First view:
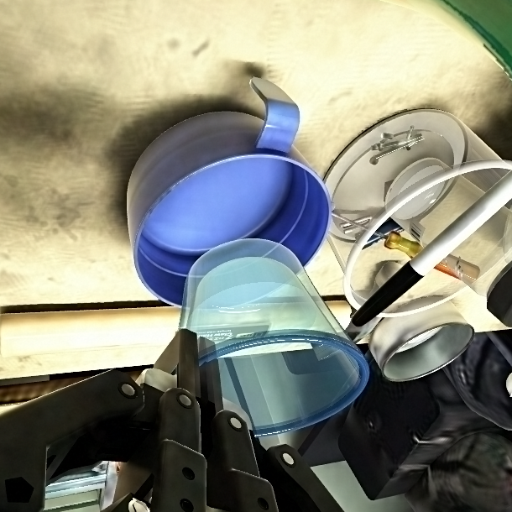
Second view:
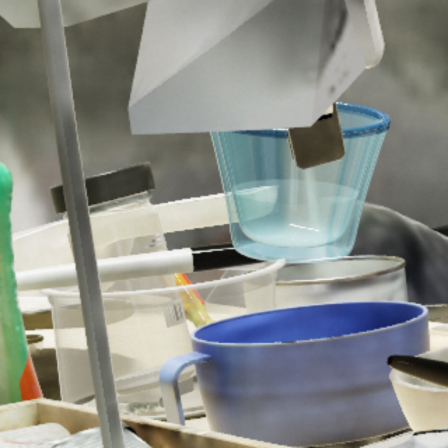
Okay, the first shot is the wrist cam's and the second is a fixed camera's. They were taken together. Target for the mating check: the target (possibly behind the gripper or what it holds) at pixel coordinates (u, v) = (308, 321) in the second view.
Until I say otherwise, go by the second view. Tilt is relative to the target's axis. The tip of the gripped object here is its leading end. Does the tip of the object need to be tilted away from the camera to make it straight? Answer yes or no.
no
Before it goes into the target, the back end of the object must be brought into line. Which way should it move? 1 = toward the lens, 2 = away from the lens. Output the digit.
2
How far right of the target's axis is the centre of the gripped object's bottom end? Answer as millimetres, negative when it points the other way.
-3.9
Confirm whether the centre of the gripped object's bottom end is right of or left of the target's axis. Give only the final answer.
left
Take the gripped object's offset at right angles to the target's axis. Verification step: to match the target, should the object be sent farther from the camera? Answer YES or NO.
YES
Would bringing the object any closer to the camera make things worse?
Yes
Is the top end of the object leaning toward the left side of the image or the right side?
Right side
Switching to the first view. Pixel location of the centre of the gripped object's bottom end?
(242, 275)
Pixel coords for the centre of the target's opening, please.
(235, 243)
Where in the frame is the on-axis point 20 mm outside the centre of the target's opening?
(247, 270)
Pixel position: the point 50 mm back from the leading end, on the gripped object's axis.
(261, 370)
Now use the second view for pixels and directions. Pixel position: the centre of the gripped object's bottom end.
(292, 252)
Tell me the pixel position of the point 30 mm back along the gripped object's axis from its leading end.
(294, 185)
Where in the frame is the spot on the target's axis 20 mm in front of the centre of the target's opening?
(304, 277)
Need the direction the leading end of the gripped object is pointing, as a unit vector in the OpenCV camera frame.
[-0.03, 0.97, 0.25]
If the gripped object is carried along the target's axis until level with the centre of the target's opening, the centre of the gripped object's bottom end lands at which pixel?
(300, 327)
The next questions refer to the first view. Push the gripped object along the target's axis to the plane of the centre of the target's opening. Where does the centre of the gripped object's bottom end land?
(221, 227)
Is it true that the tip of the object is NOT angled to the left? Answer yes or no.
yes
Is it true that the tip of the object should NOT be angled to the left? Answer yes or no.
no
